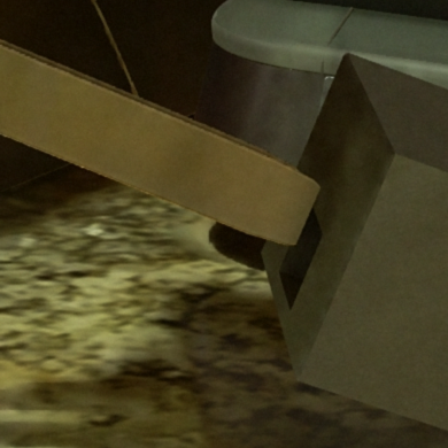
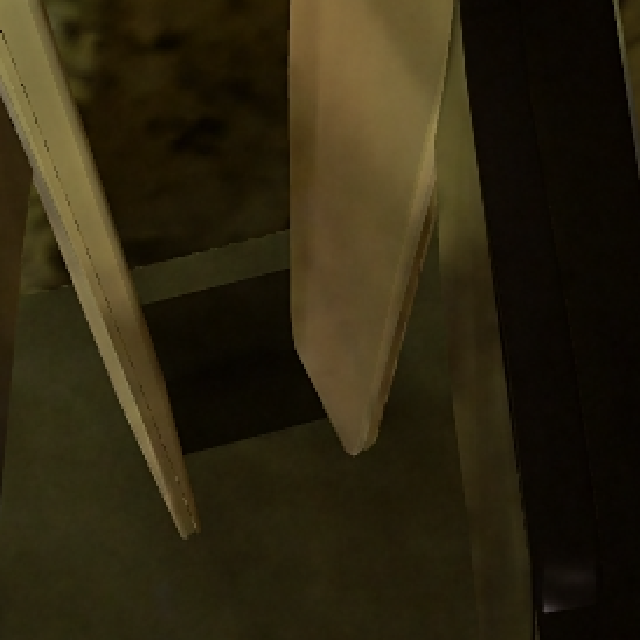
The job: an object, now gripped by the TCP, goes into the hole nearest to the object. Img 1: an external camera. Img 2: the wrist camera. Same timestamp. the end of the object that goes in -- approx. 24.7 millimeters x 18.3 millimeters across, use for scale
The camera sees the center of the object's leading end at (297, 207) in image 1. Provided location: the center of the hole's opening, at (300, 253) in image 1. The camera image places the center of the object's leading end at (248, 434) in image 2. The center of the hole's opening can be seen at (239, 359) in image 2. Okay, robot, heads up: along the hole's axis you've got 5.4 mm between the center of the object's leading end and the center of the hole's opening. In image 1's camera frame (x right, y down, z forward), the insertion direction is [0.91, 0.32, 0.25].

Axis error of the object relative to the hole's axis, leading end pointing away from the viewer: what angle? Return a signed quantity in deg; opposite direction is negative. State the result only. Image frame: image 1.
+2
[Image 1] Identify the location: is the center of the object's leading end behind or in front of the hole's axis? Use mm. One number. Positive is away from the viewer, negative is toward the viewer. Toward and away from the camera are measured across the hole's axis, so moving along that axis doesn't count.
-4.7
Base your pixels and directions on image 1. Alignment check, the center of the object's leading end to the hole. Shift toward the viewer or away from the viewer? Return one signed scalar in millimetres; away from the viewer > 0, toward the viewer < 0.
+4.7
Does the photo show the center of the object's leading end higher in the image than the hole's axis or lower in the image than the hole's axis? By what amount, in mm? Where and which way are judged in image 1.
Higher, 10.0 mm
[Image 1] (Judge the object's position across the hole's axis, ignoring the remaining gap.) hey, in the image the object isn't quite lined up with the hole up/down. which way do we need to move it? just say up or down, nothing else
down
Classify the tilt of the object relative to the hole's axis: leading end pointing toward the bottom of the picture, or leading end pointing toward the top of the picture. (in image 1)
Down
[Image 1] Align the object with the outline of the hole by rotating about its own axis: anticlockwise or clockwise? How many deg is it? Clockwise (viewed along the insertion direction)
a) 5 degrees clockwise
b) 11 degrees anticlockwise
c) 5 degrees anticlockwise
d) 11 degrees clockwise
d
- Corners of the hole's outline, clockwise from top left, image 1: (309, 197), (322, 234), (290, 311), (278, 271)
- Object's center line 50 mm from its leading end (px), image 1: (102, 127)
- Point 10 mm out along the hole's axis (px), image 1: (261, 240)
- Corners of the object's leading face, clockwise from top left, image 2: (127, 419), (310, 332), (368, 449), (183, 541)
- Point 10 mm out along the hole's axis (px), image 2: (238, 335)
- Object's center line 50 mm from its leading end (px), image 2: (239, 339)
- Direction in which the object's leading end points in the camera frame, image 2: [-0.01, 0.34, 0.94]
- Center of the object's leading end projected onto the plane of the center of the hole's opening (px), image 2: (248, 445)
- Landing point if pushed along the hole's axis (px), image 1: (318, 215)
